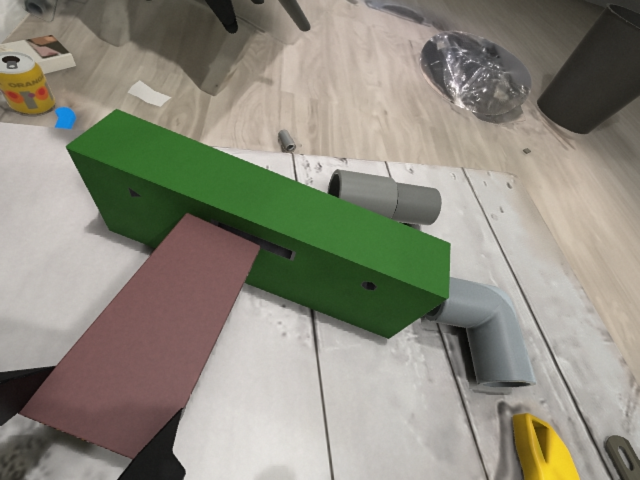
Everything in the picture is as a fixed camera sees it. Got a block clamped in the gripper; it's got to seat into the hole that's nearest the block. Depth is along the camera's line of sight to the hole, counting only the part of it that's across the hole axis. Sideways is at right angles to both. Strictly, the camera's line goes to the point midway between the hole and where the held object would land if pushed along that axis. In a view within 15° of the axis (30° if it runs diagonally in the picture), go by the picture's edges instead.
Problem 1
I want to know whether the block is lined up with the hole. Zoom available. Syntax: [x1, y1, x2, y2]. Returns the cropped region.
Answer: [10, 140, 350, 480]
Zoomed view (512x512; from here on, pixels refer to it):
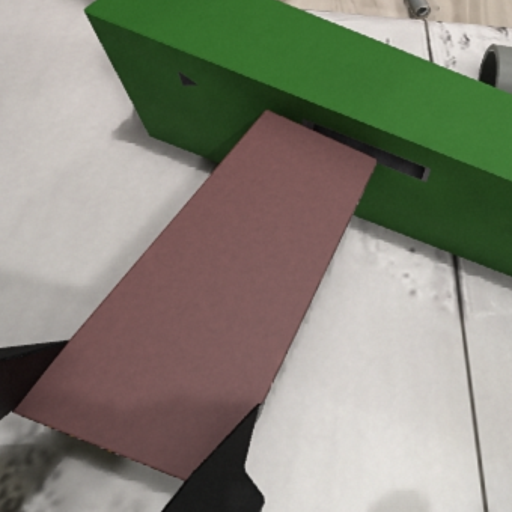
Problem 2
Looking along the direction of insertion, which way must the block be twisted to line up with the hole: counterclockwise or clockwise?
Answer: counterclockwise
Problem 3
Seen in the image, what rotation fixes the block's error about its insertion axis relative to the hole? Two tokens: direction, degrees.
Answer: anticlockwise 5.7
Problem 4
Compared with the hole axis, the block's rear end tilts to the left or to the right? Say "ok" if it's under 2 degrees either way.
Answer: ok
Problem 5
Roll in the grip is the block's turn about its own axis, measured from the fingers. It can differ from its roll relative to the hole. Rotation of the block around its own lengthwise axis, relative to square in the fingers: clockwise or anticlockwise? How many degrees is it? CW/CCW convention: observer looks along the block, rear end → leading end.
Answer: clockwise, 5.6 degrees
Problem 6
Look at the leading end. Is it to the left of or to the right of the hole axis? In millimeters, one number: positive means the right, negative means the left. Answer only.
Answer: -12.9
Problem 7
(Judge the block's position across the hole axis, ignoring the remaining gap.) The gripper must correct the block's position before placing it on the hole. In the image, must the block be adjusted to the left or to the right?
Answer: To the right
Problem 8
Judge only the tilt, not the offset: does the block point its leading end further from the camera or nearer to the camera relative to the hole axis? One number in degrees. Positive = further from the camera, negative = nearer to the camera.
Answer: 1.4
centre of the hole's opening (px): [365, 151]
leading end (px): [322, 140]
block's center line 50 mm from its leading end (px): [224, 290]
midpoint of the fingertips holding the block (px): [173, 379]
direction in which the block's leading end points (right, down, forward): [0.27, -0.74, 0.62]
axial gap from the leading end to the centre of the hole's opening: 1.8 mm
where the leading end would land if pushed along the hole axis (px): [324, 135]
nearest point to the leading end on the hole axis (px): [363, 155]
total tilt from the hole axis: 1.5 degrees
